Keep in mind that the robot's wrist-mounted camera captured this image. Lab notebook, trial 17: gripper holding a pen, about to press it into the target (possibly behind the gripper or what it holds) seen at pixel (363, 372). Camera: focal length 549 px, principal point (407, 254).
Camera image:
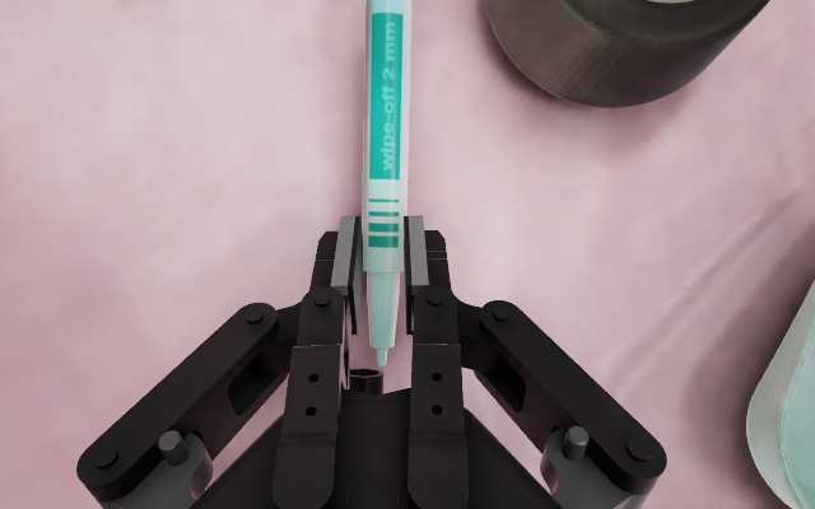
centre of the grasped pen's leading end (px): (381, 366)
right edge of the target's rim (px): (379, 372)
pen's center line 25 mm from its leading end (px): (382, 301)
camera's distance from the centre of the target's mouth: 21.8 cm
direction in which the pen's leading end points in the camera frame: [-0.02, 0.99, 0.11]
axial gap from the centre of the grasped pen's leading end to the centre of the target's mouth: 3.6 mm
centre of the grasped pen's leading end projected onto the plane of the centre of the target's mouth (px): (381, 375)
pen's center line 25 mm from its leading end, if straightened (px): (383, 300)
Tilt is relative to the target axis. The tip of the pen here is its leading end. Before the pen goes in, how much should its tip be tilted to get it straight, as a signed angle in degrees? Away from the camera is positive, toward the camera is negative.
-5.7°
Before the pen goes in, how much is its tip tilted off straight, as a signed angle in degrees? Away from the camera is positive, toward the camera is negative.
+5.7°
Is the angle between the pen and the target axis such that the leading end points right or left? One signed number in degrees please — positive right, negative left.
0.8
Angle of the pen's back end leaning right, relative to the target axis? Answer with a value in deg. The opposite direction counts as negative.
-0.8
